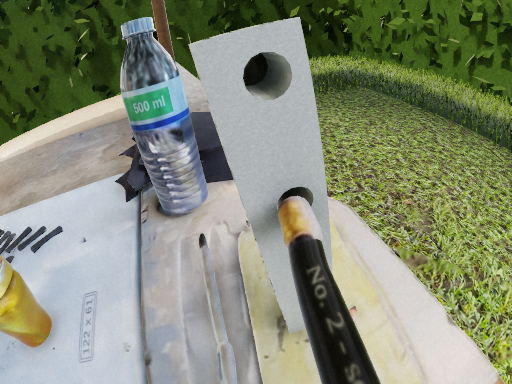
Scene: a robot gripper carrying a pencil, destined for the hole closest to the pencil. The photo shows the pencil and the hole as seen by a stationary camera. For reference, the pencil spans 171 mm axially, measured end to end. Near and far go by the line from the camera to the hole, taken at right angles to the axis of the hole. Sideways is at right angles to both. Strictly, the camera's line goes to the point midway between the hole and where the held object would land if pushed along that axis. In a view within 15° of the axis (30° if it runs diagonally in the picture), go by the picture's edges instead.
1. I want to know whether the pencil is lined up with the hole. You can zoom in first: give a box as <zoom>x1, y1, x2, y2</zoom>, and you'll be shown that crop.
<zoom>190, 130, 380, 320</zoom>
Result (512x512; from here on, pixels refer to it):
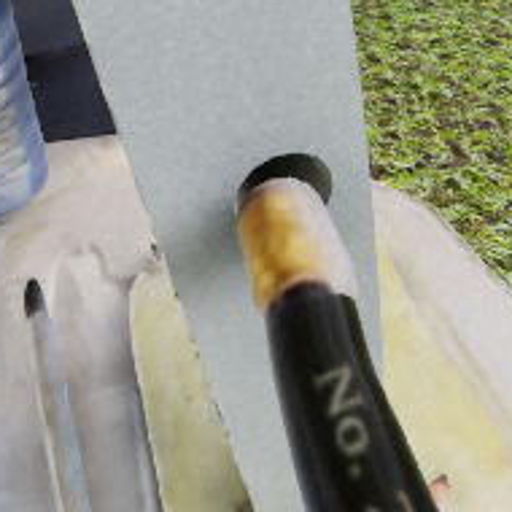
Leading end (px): x=278, y=216
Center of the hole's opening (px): x=284, y=197
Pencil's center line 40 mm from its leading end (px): x=370, y=439
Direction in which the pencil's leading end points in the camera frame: [-0.08, -0.42, 0.91]
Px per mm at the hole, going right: 7.5
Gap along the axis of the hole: 0.0024 m
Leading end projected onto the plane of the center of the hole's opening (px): x=272, y=206
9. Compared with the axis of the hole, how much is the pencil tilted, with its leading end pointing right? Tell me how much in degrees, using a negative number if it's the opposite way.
4
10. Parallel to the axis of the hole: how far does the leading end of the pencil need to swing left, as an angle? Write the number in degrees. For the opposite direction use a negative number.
4
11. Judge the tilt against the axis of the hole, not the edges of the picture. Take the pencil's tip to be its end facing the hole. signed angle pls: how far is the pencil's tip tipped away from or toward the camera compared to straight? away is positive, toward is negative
+12°
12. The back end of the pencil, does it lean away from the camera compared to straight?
No
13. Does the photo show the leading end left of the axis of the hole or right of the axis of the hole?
Left
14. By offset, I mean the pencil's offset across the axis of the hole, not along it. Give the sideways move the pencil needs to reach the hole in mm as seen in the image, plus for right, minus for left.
+2.0 mm
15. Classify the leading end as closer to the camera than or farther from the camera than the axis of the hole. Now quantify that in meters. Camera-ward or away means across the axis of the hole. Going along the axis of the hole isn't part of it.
Farther, 0.0001 m
